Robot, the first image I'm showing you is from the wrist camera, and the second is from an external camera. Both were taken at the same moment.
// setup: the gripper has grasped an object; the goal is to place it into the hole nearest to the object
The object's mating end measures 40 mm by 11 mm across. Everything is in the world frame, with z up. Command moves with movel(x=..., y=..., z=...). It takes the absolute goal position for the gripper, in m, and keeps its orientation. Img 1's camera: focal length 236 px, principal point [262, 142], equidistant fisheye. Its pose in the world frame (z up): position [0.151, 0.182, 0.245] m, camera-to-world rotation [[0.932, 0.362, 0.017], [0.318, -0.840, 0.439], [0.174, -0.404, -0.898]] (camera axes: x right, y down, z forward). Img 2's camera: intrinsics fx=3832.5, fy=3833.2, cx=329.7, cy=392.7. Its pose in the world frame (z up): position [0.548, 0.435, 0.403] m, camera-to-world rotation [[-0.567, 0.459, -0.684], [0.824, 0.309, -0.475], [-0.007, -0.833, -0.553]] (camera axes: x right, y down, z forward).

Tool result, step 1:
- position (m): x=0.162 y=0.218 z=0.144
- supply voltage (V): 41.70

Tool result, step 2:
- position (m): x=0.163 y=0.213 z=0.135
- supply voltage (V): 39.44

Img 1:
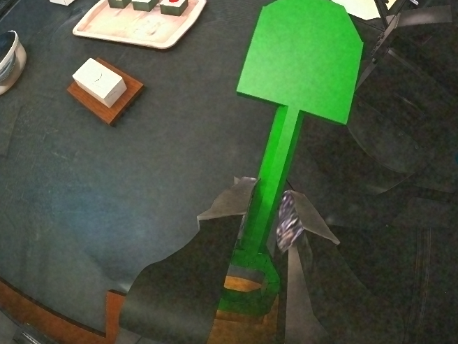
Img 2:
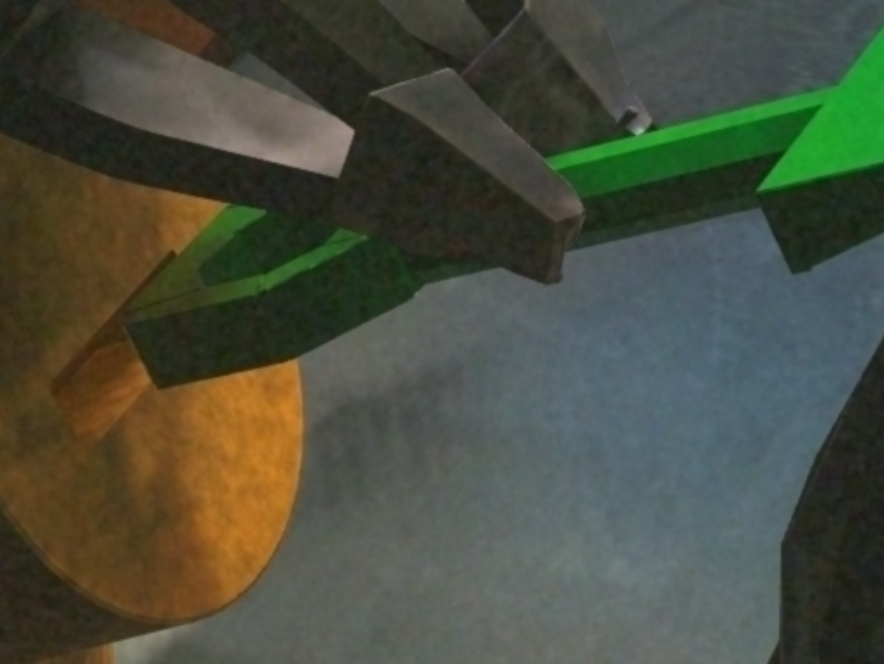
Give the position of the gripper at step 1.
x=0.162 y=0.218 z=0.144
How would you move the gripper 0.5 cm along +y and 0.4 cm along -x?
movel(x=0.159, y=0.218, z=0.135)
